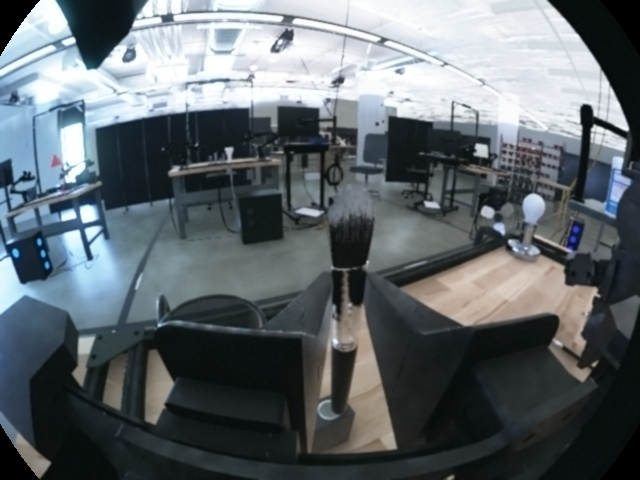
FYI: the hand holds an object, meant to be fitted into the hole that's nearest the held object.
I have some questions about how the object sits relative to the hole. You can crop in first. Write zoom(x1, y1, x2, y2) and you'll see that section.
zoom(300, 370, 400, 470)
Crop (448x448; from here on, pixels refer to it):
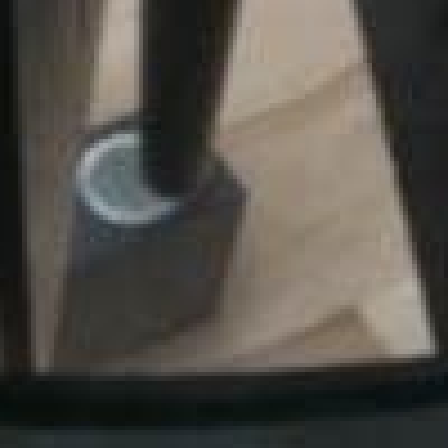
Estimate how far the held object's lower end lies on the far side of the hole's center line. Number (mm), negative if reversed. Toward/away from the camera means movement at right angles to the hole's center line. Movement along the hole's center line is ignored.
-1.9
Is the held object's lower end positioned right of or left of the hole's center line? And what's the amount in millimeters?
Right, 6.2 mm
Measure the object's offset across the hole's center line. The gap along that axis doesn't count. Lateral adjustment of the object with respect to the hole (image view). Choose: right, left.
Left
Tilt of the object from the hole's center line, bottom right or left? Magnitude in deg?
Right, 1°
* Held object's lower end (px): x=171, y=184
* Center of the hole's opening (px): x=132, y=177
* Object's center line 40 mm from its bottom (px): x=186, y=45
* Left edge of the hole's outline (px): x=87, y=173
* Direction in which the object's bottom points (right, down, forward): [0.00, 0.92, 0.39]
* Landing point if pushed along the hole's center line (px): x=170, y=190
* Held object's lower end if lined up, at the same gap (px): x=132, y=171
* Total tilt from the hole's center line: 1°
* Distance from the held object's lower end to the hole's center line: 6.4 mm
